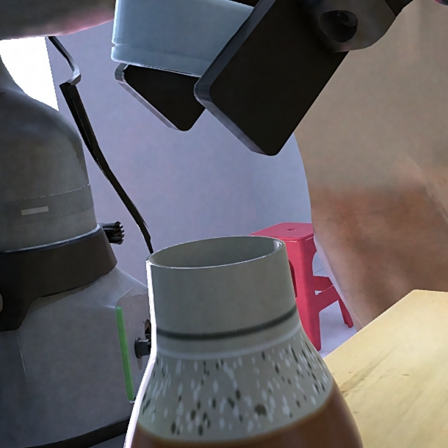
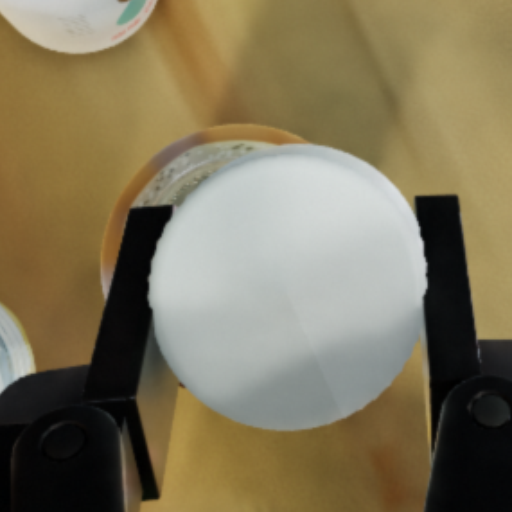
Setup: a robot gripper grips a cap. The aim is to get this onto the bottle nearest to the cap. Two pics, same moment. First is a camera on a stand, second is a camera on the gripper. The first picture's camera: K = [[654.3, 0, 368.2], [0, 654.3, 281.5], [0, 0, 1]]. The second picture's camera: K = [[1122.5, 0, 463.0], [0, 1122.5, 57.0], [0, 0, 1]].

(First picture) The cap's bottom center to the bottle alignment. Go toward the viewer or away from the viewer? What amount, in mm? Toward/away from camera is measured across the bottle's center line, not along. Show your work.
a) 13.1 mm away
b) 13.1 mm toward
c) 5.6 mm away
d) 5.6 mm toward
Bottom at [199, 76], bottle at [217, 250]
Gap along the axis ≈ 39.4 mm
Pushed straight on, it lands at [220, 239]
Its miss has a component of 11.3 px away from the viewer
Scale that way ≈ 0.86 px/mm
Offset = 11.3 / 0.86 = 13.1 mm
Final answer: b

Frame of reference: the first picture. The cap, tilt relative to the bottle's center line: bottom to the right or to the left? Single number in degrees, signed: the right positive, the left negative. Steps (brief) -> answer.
Bottom at [199, 76]
10 mm back along its center line: [203, 32]
If it were straight, that would be at [193, 31]
The difference has a component of 10.3 px to the right
At about 4.41 px/mm, that's 10.3 / 4.41 = 2.3 mm
Its upper end leans asin(2.3 / 10) = 13° that way, so its bottom points to the left
Final answer: -13
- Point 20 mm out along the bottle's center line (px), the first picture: [205, 164]
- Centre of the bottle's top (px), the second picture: [231, 243]
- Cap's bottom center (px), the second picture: [298, 272]
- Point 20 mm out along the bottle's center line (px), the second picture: [227, 236]
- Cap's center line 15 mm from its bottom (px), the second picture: [288, 292]
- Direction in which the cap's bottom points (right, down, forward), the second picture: [-0.05, 0.01, 1.00]
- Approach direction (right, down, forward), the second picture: [-0.16, 0.21, 0.96]
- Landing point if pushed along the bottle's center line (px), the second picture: [293, 278]

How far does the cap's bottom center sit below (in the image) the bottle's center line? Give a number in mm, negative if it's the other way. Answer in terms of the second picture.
6.4

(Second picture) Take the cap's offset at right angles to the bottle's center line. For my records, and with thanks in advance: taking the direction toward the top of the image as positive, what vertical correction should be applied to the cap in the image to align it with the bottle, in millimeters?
+6.4 mm
